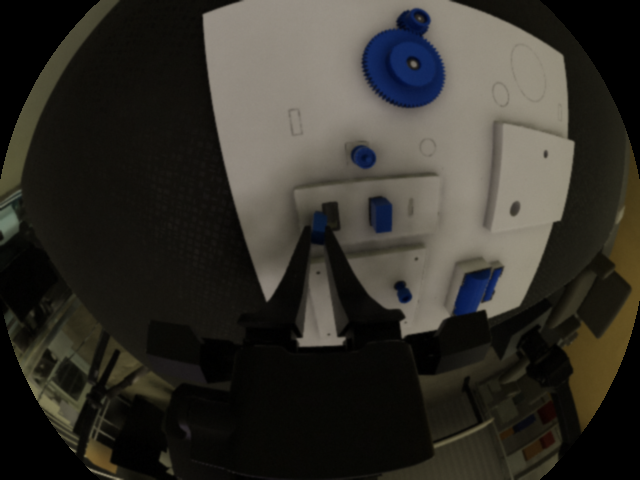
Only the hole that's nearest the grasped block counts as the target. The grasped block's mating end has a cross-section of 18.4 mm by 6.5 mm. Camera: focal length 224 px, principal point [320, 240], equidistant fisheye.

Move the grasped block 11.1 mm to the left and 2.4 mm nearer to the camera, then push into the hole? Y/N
No. That move goes the wrong way. Twist the grasped block 19° anticlockwise, as seen from its tail end. Shift the grasped block 11.1 mm to the right and 2.4 mm nearer to the camera. Then guide it straight in.
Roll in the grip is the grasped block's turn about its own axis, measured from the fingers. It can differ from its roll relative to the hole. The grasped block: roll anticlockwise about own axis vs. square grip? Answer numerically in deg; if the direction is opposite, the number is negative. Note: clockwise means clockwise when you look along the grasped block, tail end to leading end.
-12
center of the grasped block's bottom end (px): [317, 222]
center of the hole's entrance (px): [331, 217]
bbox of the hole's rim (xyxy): [324, 204, 337, 229]
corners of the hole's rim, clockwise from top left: [324, 205], [334, 204], [337, 227], [327, 229]
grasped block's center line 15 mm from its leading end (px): [317, 230]
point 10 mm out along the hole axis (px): [332, 222]
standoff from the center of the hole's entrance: 1.6 mm
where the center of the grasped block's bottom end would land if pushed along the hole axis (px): [317, 221]
